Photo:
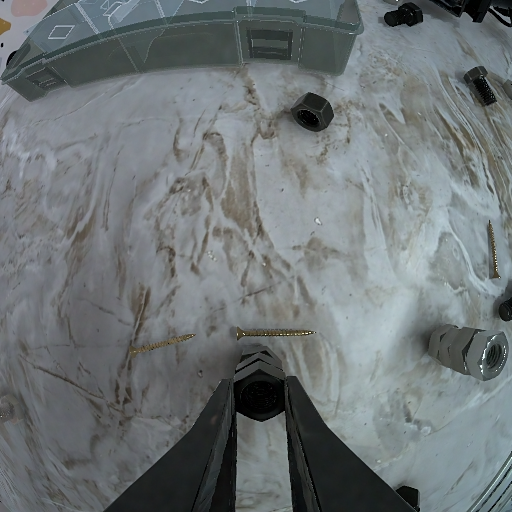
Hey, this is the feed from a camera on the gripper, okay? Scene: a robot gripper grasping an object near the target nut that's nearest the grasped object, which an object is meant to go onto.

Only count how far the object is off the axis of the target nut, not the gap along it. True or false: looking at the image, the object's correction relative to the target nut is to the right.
False
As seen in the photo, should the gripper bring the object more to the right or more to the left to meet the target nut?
It should bring it more to the left.
